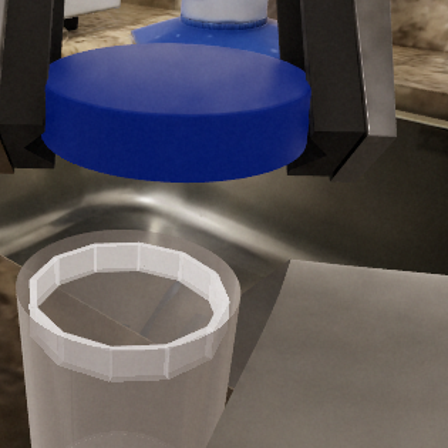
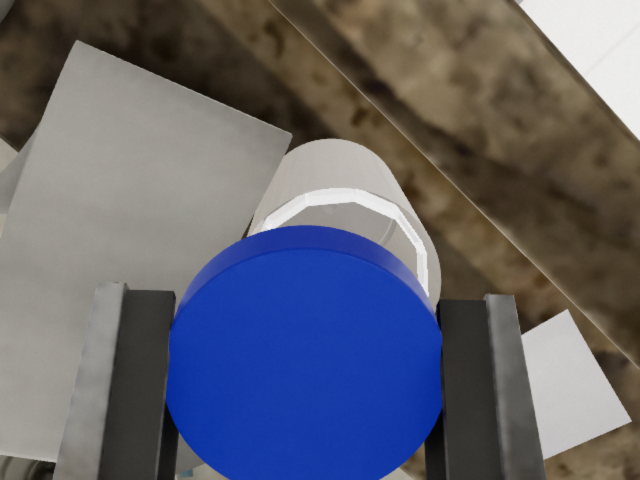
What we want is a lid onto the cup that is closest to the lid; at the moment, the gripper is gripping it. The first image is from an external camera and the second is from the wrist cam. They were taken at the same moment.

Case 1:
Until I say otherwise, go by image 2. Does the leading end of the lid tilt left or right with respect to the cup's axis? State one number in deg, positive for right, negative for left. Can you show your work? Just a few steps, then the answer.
Leading end at x=305, y=351
10 mm back along its center line: x=305, y=381
If it were straight, that would be at x=305, y=382
The difference has a component of 0.1 px left
At about 6.32 px/mm, that's 0.1 / 6.32 = 0.0 mm
Its rear end leans asin(0.0 / 10) = 0° that way
Answer: 0

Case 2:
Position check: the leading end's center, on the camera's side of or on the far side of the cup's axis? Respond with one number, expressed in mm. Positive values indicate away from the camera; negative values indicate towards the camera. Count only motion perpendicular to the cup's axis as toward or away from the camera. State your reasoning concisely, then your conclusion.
Image 2: leading end at x=305, y=351, cup at x=338, y=282
Image 1: leading end at x=170, y=129, cup at x=126, y=289
Let g be the gap along the axis, d the offset away from image 2's camera, and s the offset to the right in image 2
s ≈ -6.9 mm
In image 2 it looks 11.0 mm out along the axis: 0.41 g + 0.91 d + 0.05 s = 11.0
In image 1 it looks 27.9 mm out along the axis: 0.85 g + 0.53 d - 0.05 s = 27.9
Solving: g = 34.3 mm, d = -3.0 mm
Answer: -3.0
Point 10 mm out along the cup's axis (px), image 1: x=127, y=245
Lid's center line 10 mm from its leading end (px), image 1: x=173, y=74
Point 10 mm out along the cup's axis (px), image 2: x=340, y=302
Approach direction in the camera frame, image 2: [-0.02, -0.35, 0.94]
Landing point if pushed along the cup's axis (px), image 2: x=305, y=272
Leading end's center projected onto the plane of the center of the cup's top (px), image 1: x=163, y=297
